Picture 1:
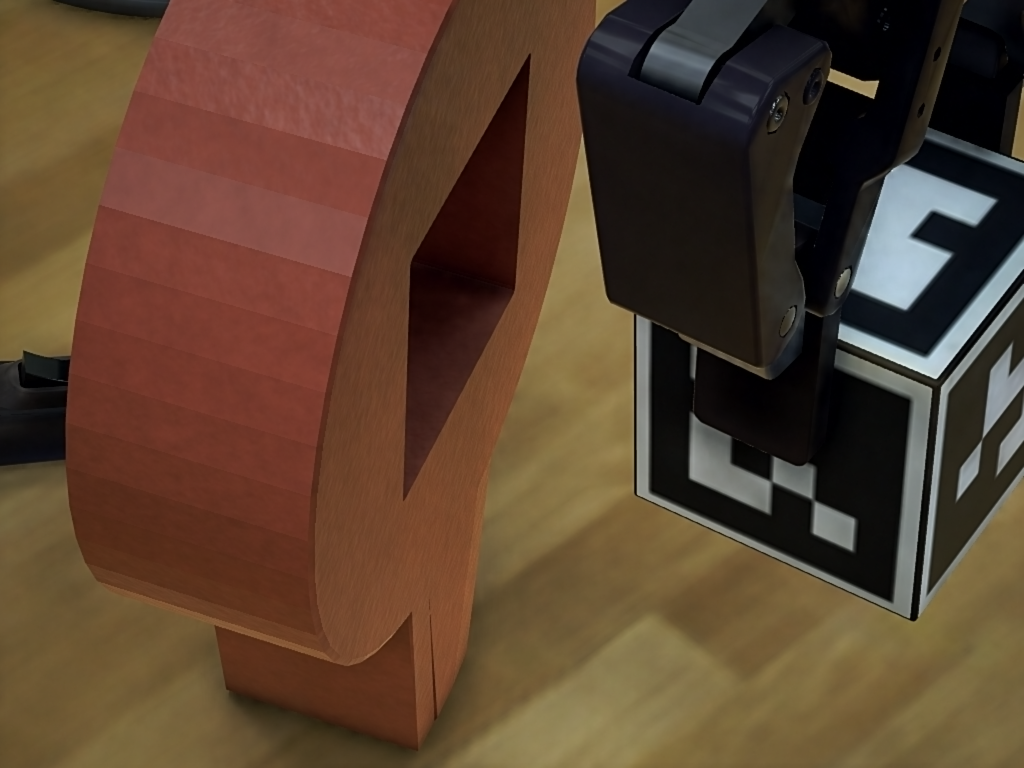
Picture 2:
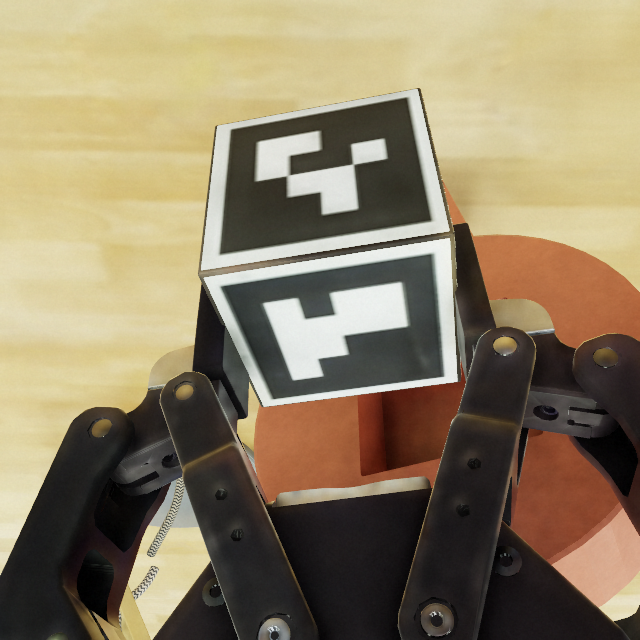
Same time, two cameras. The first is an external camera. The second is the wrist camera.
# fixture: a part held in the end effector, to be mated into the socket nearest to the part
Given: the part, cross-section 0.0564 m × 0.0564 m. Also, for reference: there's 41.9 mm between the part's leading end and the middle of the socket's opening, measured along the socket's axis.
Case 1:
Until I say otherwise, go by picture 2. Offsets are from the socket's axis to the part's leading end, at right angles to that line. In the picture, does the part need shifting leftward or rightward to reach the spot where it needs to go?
It needs shifting rightward.

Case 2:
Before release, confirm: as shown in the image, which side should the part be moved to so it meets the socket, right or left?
Right

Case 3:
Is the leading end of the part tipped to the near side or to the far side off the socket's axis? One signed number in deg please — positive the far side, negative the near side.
9

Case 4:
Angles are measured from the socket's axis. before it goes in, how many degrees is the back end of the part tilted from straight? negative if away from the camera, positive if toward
+9°

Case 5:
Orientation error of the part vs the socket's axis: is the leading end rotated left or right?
Left

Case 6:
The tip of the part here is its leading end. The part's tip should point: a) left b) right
b

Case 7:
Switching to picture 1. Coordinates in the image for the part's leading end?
(716, 287)

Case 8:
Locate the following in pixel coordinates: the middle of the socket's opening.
(466, 277)

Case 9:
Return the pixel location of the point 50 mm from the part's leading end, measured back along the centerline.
(971, 392)

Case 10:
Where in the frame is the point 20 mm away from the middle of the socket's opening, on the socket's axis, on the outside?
(574, 308)

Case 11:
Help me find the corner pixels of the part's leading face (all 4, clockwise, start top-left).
(803, 75), (791, 312), (631, 496), (631, 258)

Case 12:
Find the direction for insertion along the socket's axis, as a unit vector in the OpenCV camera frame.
[-0.94, -0.27, 0.21]

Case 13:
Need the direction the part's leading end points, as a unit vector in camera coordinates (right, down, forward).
[-0.83, -0.37, 0.42]

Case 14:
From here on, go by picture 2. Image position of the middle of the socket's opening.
(437, 382)

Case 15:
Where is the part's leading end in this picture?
(353, 318)

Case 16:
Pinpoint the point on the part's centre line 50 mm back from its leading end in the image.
(323, 192)

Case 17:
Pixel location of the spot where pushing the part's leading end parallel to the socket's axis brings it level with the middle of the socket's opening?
(400, 395)

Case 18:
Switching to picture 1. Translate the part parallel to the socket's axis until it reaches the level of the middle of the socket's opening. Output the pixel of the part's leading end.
(493, 224)

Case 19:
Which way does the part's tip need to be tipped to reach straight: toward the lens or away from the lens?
Toward the lens, by 13°.

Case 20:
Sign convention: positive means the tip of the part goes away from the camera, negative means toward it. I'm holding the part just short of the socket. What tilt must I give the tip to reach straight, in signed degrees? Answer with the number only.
-13
